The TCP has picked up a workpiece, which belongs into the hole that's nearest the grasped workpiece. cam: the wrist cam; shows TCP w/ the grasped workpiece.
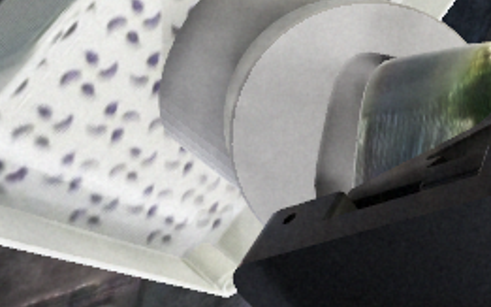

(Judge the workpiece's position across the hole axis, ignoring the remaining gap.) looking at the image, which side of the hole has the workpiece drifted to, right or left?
right
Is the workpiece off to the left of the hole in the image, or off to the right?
It's off to the right.
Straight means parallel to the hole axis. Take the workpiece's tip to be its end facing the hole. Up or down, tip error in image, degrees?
Down 10.0°
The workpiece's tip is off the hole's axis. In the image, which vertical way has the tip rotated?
Down
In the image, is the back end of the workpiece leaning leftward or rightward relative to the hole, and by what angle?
Rightward, 18.3°
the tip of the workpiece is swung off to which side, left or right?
left
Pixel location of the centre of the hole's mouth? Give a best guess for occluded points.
[375, 139]
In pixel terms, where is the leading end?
[398, 149]
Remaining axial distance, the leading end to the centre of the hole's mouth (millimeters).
15 mm
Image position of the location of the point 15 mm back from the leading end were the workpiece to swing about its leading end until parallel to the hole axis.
[410, 159]
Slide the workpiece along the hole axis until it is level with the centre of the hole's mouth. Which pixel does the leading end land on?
[388, 141]
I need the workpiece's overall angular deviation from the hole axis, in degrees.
21.0°
